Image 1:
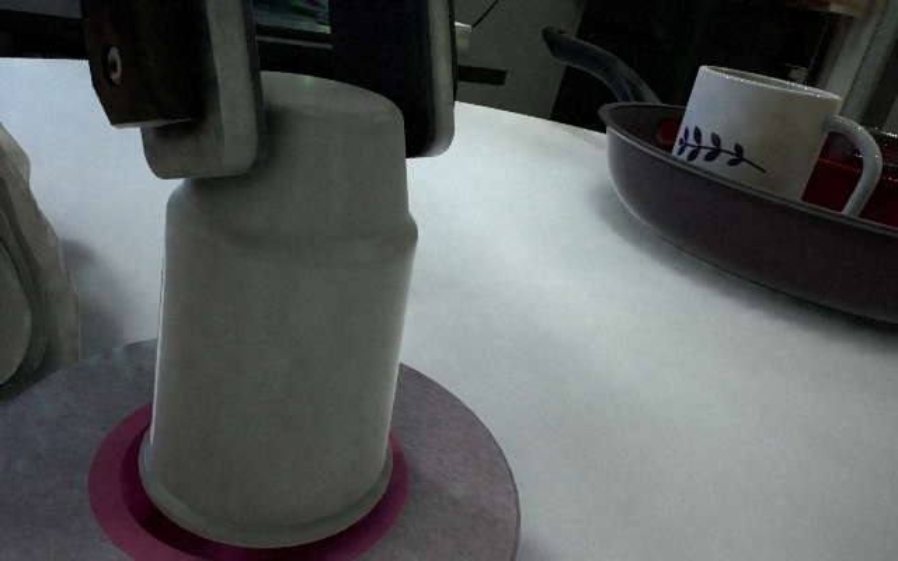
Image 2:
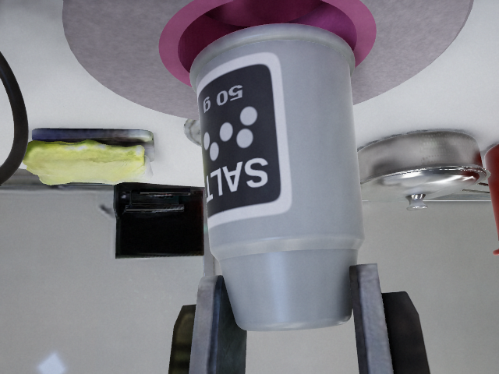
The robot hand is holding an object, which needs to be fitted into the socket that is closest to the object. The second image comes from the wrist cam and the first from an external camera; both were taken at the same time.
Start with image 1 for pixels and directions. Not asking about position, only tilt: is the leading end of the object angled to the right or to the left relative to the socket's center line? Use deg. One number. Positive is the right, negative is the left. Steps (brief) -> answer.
Leading end at (270, 459)
50 mm back along its center line: (297, 217)
If it were straight, that would be at (294, 217)
The difference has a component of 2.9 px to the right
At about 6.31 px/mm, that's 2.9 / 6.31 = 0.5 mm
Its rear end leans asin(0.5 / 50) = 1° that way, so its leading end points to the left
Final answer: -1
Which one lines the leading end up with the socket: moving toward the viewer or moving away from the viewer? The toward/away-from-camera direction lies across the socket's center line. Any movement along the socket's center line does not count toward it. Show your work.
Image 1: leading end at (270, 459), socket at (258, 462)
Image 2: leading end at (271, 68), socket at (266, 52)
Let g be the gap along the axis, d the offset away from image 1's camera, and s the offset to the right in image 1
s ≈ 2.3 mm
In image 1 it looks 0.5 mm out along the axis: 0.76 g + 0.65 d - 0.01 s = 0.5
In image 2 it looks 4.3 mm out along the axis: 0.86 g - 0.46 d + 0.22 s = 4.3
Solving: g = 3.0 mm, d = -2.7 mm
Final answer: Away
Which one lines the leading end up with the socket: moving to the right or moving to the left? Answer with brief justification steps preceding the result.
Leading end at (270, 459), socket at (258, 462)
Gap along the axis ≈ 3.0 mm
Pushed straight in, it lands at (269, 471)
Its miss has a component of 12.1 px to the right
Scale that way ≈ 5.28 px/mm
Offset = 12.1 / 5.28 = 2.3 mm
Final answer: Left
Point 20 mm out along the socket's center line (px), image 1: (266, 377)
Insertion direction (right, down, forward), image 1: [-0.18, 0.89, 0.41]
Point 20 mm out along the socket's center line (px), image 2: (271, 119)
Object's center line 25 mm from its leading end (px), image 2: (278, 151)
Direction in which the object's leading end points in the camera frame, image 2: [-0.07, -0.97, 0.24]
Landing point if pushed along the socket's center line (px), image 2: (270, 58)
